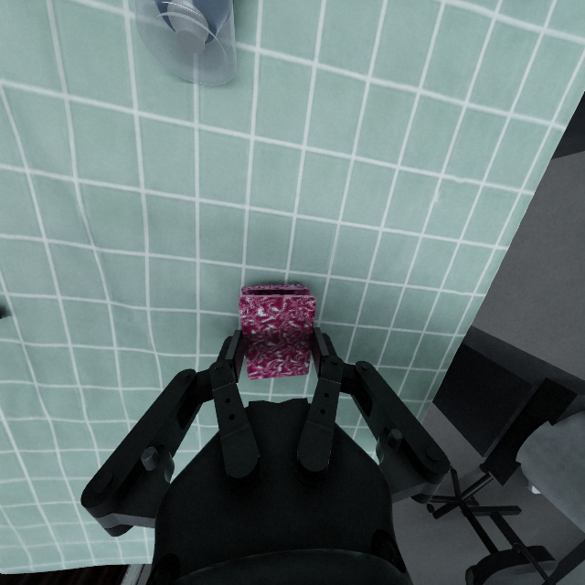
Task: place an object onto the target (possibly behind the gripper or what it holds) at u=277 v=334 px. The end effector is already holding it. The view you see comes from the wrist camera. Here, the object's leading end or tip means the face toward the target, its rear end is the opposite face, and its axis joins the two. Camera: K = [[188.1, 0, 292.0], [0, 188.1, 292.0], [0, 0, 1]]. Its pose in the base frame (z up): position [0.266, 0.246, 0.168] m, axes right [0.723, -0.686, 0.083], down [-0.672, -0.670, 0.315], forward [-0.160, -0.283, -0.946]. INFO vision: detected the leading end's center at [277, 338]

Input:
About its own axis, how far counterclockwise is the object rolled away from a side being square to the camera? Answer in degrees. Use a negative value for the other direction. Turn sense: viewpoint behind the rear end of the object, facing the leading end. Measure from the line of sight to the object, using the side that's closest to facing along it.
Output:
1
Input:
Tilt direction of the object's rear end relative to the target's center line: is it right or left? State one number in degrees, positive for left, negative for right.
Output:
0
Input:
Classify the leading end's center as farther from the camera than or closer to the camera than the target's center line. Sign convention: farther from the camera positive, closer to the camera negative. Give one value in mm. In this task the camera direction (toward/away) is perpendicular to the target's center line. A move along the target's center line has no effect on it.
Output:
-2.8
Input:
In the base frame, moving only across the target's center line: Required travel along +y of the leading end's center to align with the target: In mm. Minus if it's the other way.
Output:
-1.8
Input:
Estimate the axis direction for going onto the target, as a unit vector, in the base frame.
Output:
[0.00, 0.00, -1.00]
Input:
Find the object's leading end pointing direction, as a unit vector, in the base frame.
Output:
[0.12, 0.12, -0.99]
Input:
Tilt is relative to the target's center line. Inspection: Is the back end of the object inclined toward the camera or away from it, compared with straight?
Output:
The back end is inclined 10° away from the camera.
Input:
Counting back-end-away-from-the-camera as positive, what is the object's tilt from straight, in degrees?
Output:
10 degrees
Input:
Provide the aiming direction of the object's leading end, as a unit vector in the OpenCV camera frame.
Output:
[-0.07, -0.47, 0.88]
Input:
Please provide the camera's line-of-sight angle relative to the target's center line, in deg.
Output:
31 deg
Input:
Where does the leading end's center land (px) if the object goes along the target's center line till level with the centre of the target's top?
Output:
[277, 332]
